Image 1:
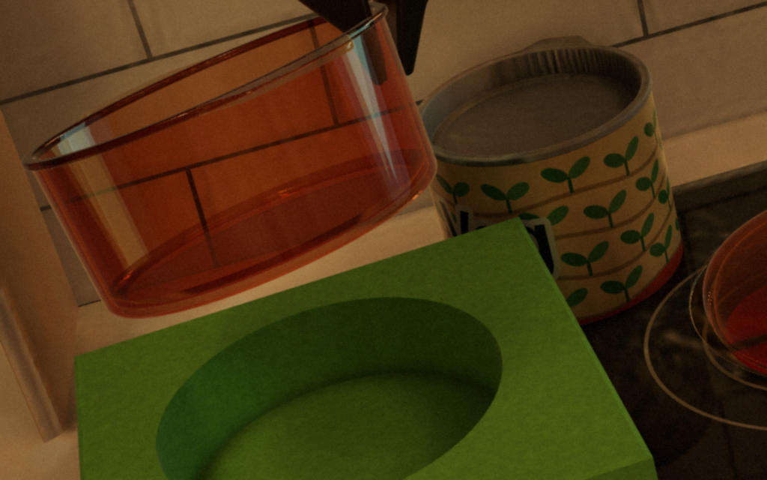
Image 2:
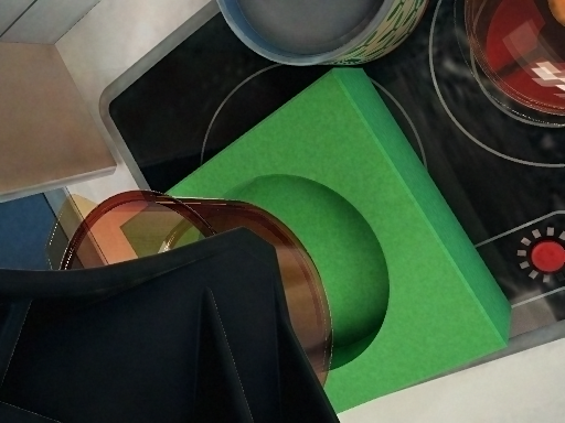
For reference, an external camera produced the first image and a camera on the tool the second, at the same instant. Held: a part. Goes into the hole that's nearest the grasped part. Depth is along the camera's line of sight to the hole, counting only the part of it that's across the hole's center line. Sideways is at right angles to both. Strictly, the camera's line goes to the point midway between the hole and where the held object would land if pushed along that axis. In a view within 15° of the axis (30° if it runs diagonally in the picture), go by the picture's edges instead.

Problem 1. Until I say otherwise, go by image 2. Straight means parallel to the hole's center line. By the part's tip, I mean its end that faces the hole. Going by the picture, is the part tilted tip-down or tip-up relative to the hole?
tip-down
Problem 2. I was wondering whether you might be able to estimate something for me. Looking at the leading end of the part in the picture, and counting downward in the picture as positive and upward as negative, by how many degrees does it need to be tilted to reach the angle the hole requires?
-17°
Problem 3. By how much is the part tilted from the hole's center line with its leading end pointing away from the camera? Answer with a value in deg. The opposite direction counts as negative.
-4
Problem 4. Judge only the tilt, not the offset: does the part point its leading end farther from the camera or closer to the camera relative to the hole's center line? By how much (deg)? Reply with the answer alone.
closer, 4 degrees
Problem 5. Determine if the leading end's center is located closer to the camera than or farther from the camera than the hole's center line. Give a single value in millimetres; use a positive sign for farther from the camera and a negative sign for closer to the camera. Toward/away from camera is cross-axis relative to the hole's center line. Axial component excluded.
0.4
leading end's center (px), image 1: [274, 240]
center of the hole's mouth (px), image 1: [327, 396]
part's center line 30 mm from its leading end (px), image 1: [219, 116]
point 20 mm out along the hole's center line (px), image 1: [304, 325]
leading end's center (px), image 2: [233, 319]
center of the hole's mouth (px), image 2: [285, 277]
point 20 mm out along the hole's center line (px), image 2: [264, 295]
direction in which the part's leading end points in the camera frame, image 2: [0.60, -0.03, 0.80]
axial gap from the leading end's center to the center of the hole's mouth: 42.8 mm
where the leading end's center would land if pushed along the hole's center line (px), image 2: [284, 277]
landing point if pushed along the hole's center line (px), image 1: [325, 397]
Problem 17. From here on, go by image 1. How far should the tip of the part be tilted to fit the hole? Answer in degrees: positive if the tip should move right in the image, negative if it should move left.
-6°
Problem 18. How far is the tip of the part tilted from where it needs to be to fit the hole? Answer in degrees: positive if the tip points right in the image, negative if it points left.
+6°
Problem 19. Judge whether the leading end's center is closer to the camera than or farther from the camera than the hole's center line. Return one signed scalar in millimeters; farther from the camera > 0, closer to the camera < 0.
0.2
